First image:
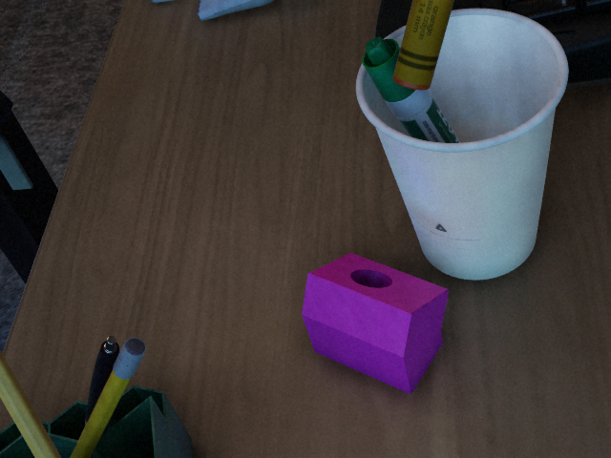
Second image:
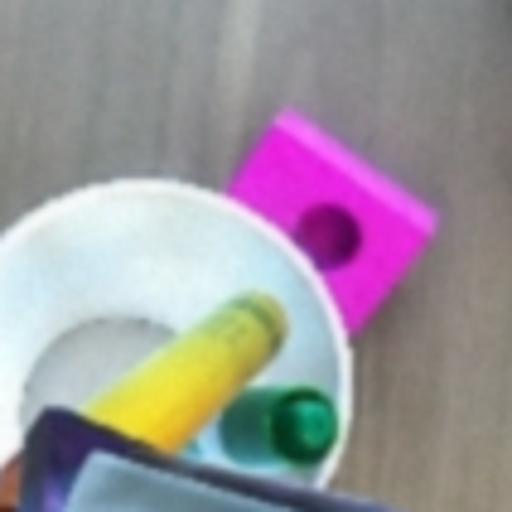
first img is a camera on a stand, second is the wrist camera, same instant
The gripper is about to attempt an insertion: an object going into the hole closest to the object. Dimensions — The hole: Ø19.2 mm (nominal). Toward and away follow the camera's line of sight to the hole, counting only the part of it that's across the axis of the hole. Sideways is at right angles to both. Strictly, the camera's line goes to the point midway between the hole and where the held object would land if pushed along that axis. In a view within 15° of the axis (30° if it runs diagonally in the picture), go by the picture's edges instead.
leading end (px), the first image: [410, 84]
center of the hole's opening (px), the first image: [371, 278]
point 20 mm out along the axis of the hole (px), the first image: [378, 237]
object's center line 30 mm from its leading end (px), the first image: [430, 13]
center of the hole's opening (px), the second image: [326, 237]
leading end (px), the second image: [252, 327]
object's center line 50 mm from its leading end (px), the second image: [172, 396]
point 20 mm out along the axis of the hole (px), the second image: [315, 257]
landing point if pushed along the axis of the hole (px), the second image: [320, 221]
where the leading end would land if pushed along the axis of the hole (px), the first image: [375, 283]

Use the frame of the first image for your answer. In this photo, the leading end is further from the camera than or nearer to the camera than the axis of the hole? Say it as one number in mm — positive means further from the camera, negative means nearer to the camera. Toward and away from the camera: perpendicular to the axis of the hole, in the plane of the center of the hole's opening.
-4

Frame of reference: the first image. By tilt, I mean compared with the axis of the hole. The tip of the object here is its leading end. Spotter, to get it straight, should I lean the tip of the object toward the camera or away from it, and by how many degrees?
Toward the camera, 3.1°

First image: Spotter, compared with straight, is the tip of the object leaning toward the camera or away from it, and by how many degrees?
Away from the camera, 3.1°

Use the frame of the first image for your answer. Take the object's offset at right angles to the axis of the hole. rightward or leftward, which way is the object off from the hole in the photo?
rightward

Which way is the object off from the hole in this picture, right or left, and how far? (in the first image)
Right, 2 mm

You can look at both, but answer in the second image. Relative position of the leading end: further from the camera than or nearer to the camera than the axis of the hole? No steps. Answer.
nearer

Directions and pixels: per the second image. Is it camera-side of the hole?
Yes.
